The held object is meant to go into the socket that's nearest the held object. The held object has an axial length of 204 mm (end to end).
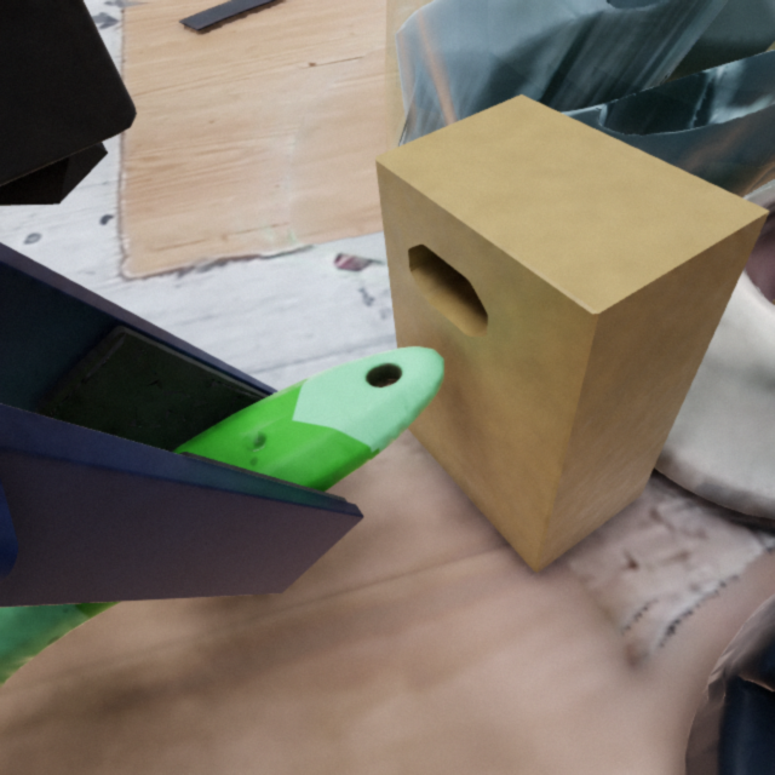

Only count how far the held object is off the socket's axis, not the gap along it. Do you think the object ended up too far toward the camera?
No
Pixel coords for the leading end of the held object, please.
(439, 358)
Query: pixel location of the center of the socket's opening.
(445, 290)
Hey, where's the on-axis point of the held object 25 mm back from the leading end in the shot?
(353, 408)
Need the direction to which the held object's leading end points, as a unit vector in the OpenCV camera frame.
[0.83, -0.48, 0.29]
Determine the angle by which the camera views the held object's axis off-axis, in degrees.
67
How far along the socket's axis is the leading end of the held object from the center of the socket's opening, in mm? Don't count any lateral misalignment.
4.8 mm
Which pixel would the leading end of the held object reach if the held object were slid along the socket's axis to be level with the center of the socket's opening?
(455, 349)
